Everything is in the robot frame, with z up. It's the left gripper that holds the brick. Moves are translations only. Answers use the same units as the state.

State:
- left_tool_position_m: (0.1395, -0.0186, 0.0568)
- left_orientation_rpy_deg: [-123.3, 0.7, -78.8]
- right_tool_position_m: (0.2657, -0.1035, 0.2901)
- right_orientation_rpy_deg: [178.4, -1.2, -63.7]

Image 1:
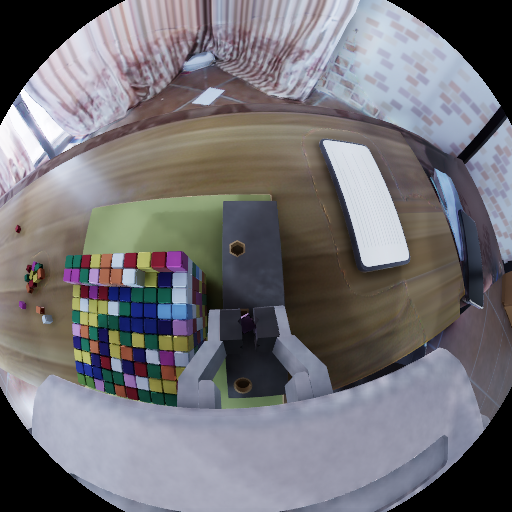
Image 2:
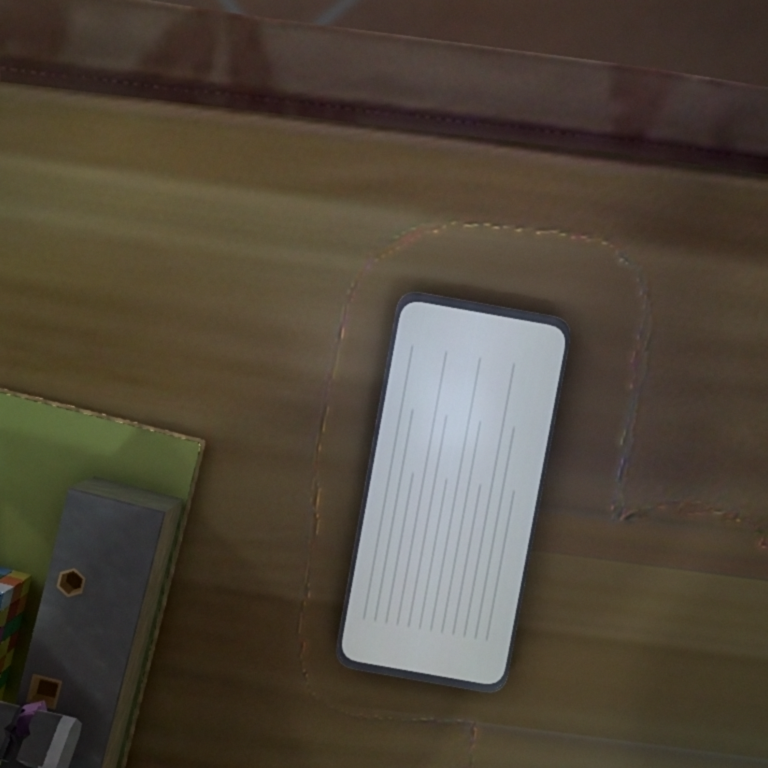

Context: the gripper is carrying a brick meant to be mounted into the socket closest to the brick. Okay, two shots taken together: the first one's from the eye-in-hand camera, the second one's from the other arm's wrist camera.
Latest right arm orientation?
[178.4, -1.2, -63.7]
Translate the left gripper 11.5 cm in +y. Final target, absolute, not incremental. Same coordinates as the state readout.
(0.1395, 0.0964, 0.0568)
